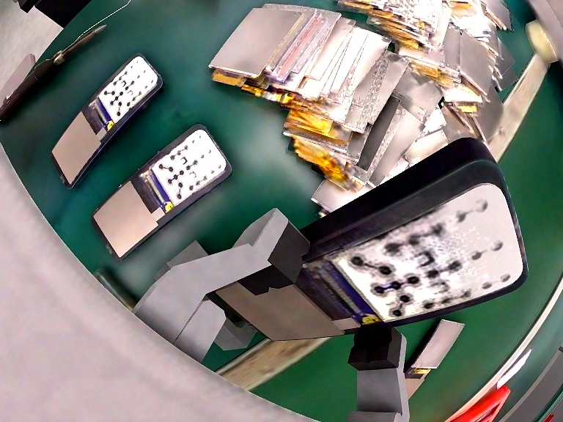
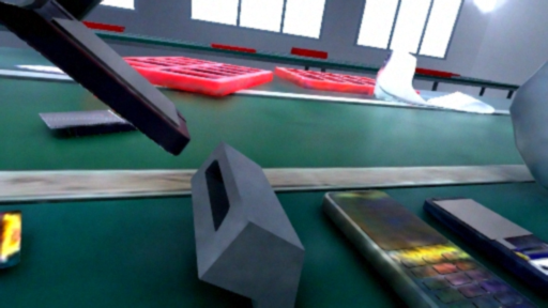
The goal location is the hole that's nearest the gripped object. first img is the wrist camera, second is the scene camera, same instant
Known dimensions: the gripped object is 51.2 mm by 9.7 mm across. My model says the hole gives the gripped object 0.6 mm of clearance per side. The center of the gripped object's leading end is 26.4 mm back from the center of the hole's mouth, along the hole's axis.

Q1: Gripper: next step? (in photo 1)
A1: Swing the gripped object's back end 4 degrees up in the image and 7 degrees away from the camera, pivoting on its leading end. Roll it 5 degrees clockwise, as seen from its back end. Shift the gripped object 13 mm up in the image and 7 mm away from the camera. Then slide it straight in.
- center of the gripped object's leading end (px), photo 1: [241, 311]
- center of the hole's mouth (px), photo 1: [217, 297]
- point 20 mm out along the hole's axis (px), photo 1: [234, 290]
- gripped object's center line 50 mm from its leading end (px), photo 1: [303, 297]
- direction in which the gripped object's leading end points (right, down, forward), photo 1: [-0.63, 0.42, 0.66]
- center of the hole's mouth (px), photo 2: [216, 189]
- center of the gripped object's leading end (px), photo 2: [181, 133]
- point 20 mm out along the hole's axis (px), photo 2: [179, 168]
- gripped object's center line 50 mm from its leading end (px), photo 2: [76, 46]
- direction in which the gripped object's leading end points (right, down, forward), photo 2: [0.62, 0.61, 0.49]
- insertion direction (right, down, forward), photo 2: [0.71, 0.51, 0.48]
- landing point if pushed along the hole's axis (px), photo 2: [228, 163]
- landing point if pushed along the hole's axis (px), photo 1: [217, 318]
